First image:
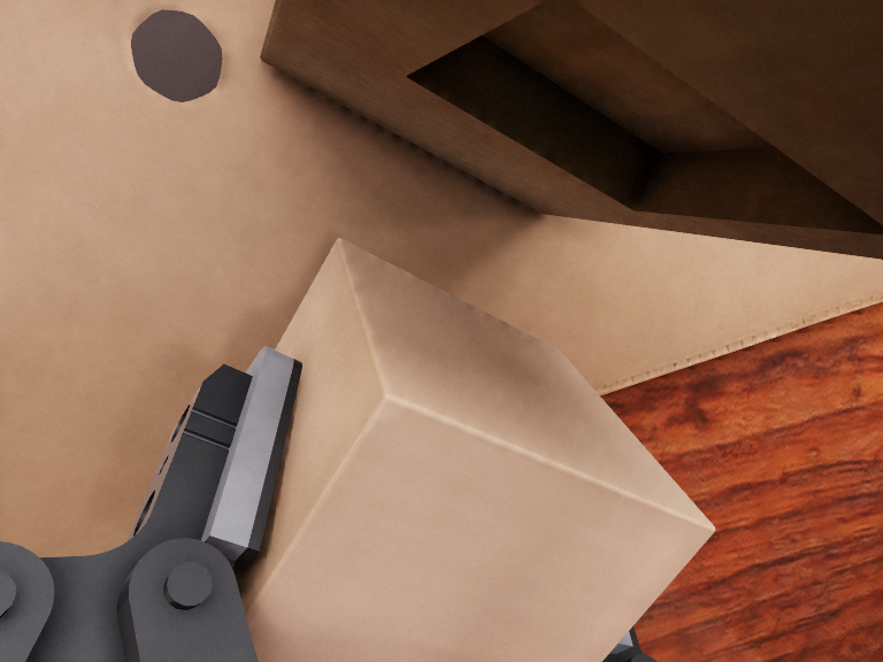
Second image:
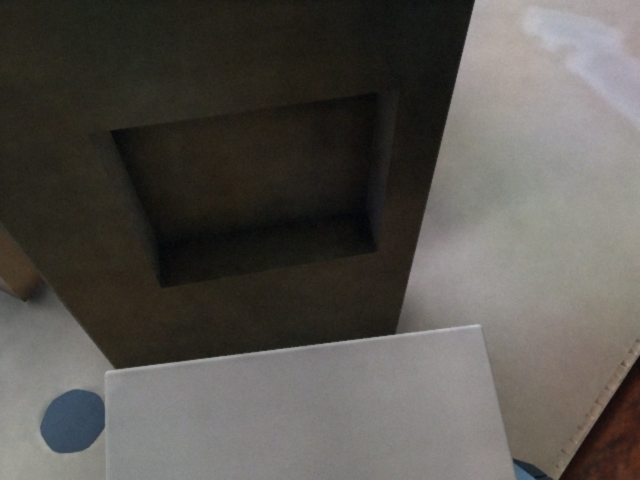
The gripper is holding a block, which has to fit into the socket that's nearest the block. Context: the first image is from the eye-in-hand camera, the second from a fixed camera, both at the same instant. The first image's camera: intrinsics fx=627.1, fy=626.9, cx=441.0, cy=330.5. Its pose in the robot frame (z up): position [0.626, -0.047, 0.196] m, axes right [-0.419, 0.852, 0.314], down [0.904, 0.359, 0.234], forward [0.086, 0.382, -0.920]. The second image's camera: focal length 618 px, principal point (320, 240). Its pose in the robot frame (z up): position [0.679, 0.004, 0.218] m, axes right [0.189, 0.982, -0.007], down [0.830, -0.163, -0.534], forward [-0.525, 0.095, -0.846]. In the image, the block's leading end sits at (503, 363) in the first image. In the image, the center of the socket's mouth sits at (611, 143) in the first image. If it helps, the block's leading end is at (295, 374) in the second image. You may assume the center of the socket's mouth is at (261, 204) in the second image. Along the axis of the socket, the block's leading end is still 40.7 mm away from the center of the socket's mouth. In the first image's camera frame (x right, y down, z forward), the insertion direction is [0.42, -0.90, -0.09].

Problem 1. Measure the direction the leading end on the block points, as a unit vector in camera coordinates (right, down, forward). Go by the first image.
[0.52, -0.81, -0.26]
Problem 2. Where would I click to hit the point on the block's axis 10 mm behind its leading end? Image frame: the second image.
(301, 426)
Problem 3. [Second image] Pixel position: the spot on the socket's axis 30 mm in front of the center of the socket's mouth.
(281, 321)
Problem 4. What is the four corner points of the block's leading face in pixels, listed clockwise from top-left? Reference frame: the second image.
(103, 370), (483, 322), (410, 376), (172, 408)
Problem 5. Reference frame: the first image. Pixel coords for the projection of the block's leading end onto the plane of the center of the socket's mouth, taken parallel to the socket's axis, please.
(607, 146)
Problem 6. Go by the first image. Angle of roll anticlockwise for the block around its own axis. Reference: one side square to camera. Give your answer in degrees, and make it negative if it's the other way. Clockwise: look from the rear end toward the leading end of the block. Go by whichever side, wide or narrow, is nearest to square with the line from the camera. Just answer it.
-32
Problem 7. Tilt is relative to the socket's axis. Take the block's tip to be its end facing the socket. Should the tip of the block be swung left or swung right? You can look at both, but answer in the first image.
It should be swung left.
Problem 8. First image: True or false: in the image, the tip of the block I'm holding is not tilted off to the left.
True
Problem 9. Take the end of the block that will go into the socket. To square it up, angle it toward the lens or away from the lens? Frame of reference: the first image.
Away from the lens
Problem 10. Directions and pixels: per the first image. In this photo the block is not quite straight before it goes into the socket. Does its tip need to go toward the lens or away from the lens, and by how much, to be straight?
Away from the lens, 9°
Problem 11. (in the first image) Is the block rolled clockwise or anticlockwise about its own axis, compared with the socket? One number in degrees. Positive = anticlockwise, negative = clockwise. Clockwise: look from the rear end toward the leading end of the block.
-2
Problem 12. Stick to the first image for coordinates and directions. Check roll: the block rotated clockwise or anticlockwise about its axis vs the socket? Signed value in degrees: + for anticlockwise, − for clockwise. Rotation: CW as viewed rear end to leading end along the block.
-2
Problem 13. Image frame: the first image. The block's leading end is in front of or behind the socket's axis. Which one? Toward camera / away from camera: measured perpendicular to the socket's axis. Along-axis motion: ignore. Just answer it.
behind
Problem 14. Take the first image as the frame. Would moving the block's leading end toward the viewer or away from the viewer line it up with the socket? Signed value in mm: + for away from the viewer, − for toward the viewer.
-2.6
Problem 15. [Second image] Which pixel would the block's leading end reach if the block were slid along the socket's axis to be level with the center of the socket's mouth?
(266, 210)
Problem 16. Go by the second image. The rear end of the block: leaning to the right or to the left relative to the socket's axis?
left
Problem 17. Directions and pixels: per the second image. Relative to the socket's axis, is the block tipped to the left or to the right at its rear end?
left
